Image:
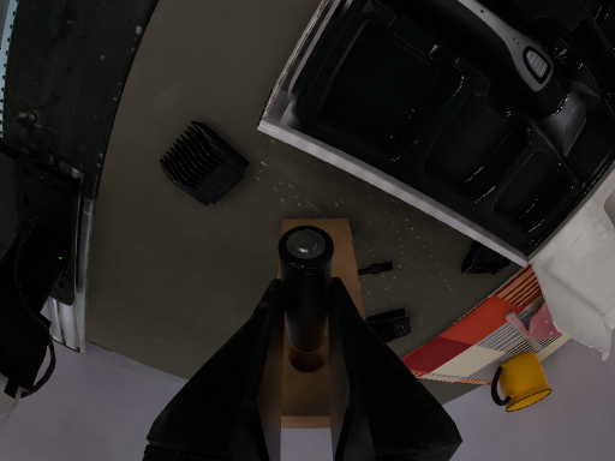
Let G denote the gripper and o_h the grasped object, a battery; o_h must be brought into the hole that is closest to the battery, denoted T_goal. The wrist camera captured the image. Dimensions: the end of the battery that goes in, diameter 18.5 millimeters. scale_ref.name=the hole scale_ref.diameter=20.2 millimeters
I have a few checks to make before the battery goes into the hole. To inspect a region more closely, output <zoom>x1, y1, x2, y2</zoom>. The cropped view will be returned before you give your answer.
<zoom>210, 230, 390, 410</zoom>
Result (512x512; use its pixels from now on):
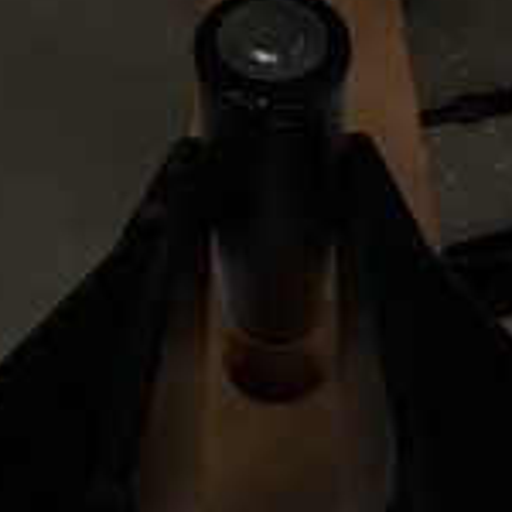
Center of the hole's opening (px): (276, 355)
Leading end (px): (275, 301)
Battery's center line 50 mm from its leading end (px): (273, 129)
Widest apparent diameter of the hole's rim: 107 px
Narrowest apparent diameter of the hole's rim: 93 px
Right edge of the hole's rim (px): (330, 354)
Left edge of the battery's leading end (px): (222, 301)
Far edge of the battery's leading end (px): (275, 255)
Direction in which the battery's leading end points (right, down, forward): [0.01, 0.71, 0.71]
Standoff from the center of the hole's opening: 17.6 mm
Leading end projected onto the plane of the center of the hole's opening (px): (276, 347)
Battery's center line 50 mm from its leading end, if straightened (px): (273, 103)

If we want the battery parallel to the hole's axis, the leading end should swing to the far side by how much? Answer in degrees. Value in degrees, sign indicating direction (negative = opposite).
-5

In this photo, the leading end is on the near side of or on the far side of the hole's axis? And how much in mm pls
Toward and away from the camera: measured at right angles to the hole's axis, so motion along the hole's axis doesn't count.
Far side, 1.7 mm

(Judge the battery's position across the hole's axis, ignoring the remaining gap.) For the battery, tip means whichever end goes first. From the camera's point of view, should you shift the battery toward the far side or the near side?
The near side
